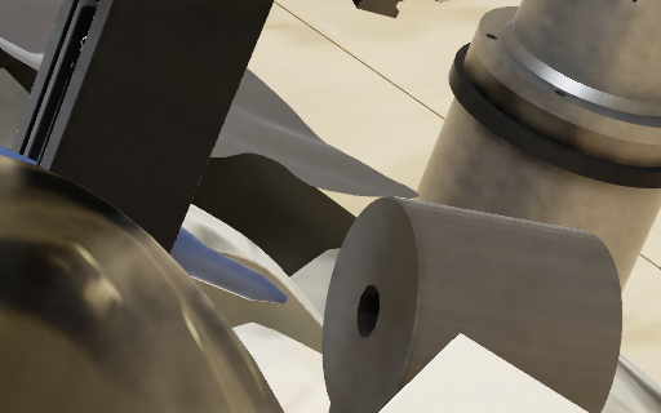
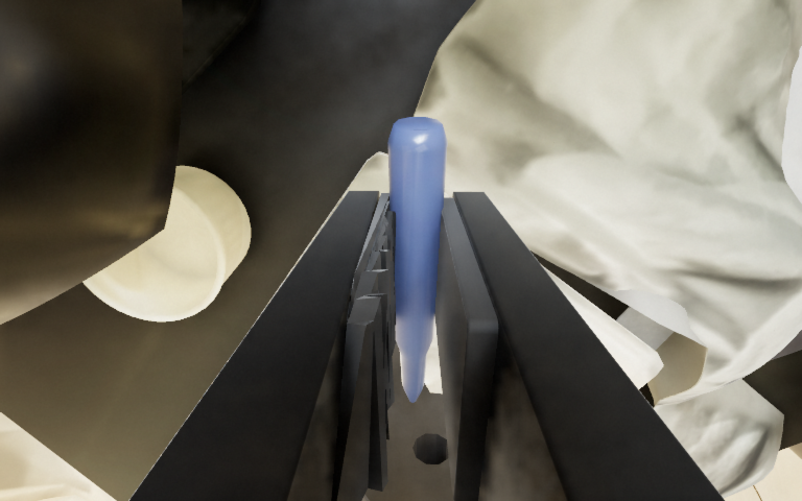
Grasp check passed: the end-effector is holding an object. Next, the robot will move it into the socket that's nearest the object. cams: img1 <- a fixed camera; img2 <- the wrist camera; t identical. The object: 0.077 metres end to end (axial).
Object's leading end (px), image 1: (284, 299)
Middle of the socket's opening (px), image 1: (368, 311)
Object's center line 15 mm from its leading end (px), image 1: (224, 272)
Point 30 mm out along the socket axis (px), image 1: (235, 289)
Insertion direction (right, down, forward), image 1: [0.91, 0.16, 0.37]
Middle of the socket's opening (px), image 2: (431, 448)
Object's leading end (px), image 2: (412, 399)
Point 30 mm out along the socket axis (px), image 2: (434, 368)
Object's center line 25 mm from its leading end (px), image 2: (414, 339)
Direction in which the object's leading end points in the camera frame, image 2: [0.01, 0.81, 0.59]
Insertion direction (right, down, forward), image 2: [0.01, 0.93, 0.36]
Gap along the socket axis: 21.6 mm
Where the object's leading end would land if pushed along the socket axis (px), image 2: (412, 456)
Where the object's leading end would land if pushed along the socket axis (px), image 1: (380, 314)
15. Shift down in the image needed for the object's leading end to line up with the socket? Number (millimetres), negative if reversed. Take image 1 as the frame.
-0.4
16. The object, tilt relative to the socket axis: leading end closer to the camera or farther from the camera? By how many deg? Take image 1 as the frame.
7° farther
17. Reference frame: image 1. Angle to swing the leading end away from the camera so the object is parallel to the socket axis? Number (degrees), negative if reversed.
-7
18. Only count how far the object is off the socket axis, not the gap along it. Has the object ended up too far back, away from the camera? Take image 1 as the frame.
No
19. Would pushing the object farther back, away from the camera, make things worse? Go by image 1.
No
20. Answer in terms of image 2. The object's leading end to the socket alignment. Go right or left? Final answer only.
Right
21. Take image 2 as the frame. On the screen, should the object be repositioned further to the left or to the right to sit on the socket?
It should be repositioned further to the right.
